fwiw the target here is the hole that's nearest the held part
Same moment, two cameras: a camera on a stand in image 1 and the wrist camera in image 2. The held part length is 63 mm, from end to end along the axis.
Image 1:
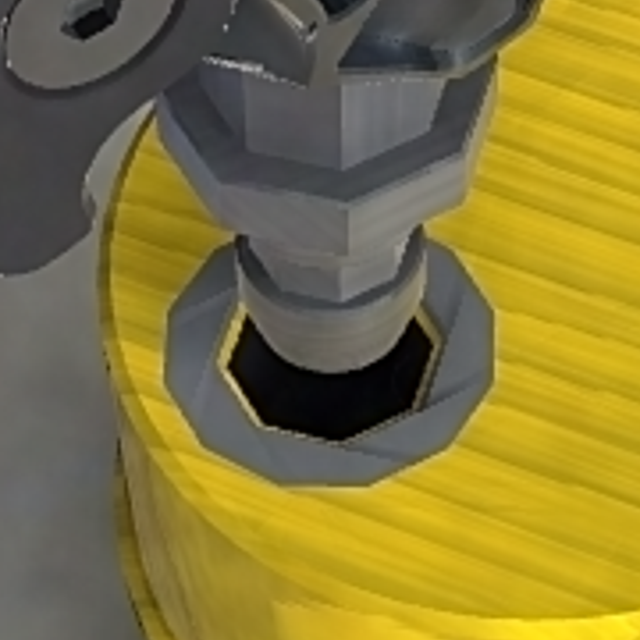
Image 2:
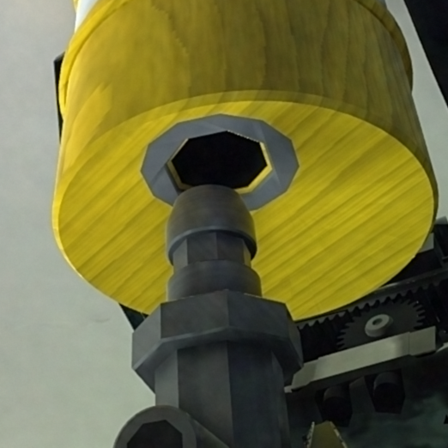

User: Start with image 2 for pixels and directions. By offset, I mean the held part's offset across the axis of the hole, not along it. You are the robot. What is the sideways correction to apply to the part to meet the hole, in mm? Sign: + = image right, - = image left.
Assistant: +2 mm
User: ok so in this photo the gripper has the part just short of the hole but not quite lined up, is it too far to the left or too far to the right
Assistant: too far to the left
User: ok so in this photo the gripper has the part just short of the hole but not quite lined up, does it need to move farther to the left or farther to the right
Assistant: farther to the right
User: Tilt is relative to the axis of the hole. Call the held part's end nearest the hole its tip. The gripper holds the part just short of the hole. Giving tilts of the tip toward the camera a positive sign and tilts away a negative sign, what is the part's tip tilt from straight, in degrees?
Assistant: +2°
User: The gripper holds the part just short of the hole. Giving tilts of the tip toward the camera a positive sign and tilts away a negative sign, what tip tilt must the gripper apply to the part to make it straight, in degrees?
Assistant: -2°
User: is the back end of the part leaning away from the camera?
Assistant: yes
